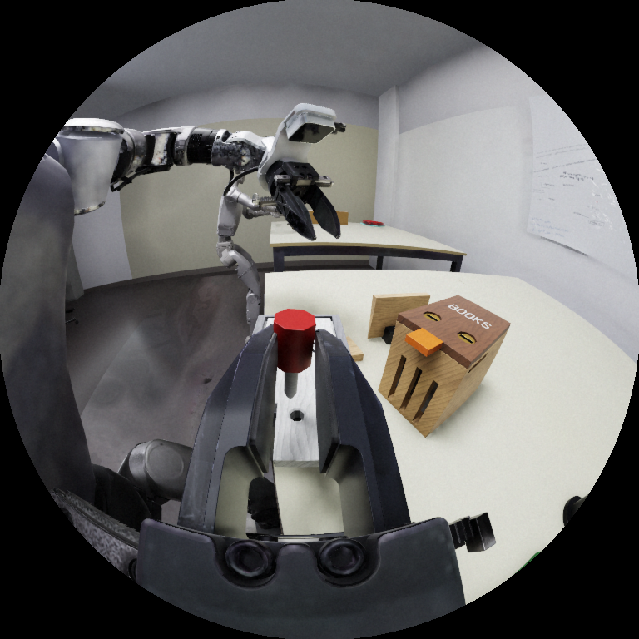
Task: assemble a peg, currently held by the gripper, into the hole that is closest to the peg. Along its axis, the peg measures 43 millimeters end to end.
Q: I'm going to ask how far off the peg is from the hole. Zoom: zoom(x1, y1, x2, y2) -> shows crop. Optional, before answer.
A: zoom(250, 320, 350, 420)
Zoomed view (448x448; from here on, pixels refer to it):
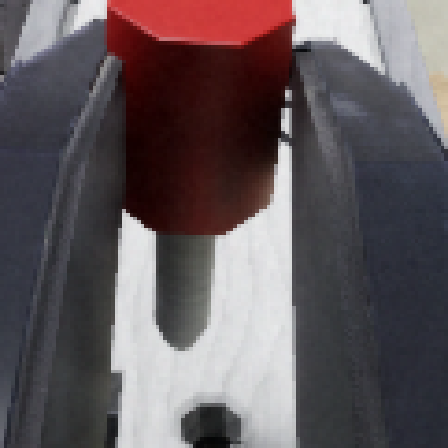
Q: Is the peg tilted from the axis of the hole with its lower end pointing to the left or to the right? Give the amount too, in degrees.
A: 5° left
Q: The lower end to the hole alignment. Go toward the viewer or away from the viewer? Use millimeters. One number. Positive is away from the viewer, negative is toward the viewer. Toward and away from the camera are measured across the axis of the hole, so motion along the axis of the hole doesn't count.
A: 0.1
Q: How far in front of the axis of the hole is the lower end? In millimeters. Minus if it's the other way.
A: 0.1
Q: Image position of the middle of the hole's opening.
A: x=210, y=423
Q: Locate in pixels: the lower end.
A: x=180, y=341
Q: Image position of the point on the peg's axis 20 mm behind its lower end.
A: x=187, y=204
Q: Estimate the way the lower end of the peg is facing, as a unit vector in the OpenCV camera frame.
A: [-0.12, 0.86, 0.49]
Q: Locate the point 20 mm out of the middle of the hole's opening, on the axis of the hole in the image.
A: x=204, y=312
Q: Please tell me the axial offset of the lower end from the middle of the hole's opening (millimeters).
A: 15.7
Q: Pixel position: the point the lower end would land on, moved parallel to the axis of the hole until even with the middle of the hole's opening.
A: x=188, y=425
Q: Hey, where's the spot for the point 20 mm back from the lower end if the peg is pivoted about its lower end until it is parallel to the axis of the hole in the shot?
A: x=169, y=203
